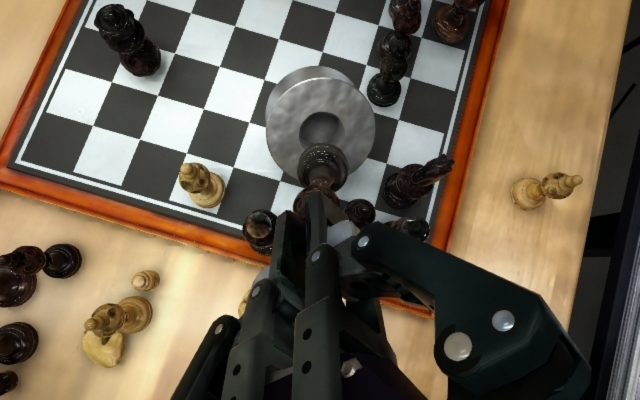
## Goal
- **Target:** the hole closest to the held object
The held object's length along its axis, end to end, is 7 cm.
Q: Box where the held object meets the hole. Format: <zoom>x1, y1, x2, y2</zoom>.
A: <zoom>240, 80, 390, 230</zoom>
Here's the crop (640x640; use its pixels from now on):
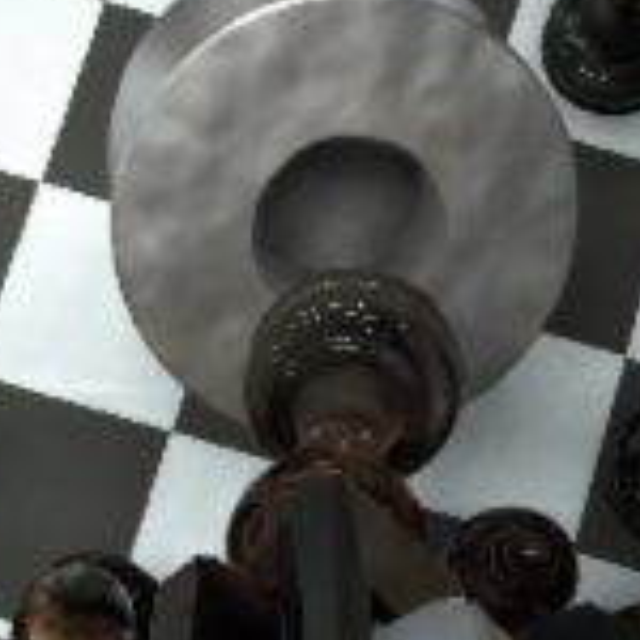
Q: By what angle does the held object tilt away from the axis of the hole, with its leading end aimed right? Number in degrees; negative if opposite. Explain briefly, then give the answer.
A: Leading end at (355, 367)
20 mm back along its center line: (347, 440)
If it were straight, that would be at (377, 435)
The difference has a component of 30.3 px left
At about 8.3 px/mm, that's 30.3 / 8.3 = 3.7 mm
Its back end leans asin(3.7 / 20) = 11° that way, so its leading end points right
Answer: 11
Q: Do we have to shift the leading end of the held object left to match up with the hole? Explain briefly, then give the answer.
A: Leading end at (355, 367), hole at (349, 232)
Gap along the axis ≈ 48.0 mm
Pushed straight in, it lands at (313, 240)
Its miss has a component of 36.9 px left
Scale that way ≈ 6.44 px/mm
Offset = 36.9 / 6.44 = 5.7 mm
Answer: No
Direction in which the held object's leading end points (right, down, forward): [0.06, -0.51, 0.86]
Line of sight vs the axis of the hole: 21 deg
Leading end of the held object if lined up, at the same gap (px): (398, 358)
